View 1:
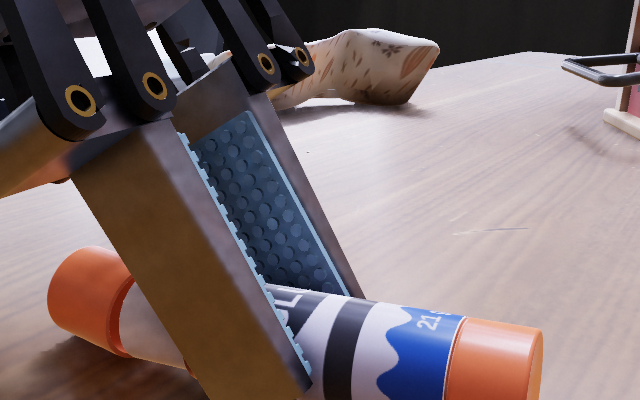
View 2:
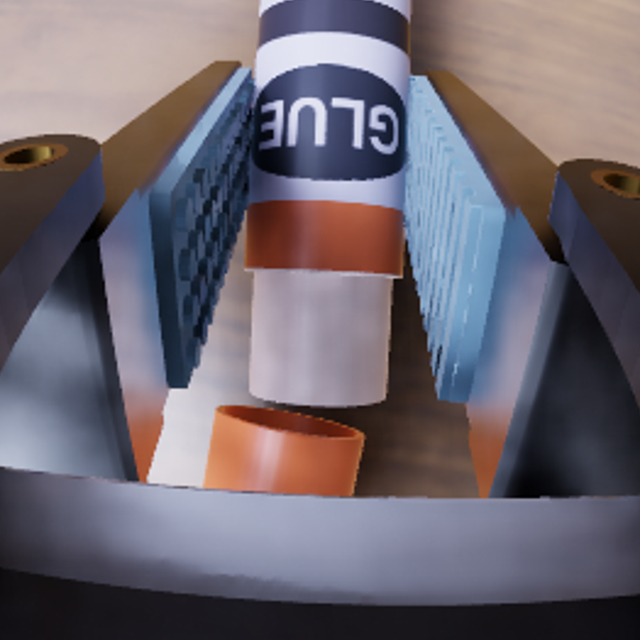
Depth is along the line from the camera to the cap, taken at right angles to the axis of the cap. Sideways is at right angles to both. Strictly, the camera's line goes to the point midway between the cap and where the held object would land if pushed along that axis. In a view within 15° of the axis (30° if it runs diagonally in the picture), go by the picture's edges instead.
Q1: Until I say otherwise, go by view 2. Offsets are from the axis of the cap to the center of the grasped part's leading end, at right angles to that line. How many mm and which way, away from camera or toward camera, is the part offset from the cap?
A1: 3 mm toward the camera.
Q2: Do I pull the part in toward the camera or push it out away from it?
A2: Push it out away from the camera, 3 mm.
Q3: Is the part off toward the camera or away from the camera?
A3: toward the camera
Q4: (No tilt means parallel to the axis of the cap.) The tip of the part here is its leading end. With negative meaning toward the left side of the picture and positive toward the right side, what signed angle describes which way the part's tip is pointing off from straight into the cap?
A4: +8°
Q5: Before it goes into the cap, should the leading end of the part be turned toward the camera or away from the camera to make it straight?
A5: toward
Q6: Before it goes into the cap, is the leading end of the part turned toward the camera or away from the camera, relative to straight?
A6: away
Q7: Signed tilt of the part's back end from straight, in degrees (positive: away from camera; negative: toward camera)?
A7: -5°
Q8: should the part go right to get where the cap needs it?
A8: no
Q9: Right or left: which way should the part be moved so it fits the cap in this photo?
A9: left
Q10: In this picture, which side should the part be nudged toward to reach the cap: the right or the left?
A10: It should be nudged toward the left.
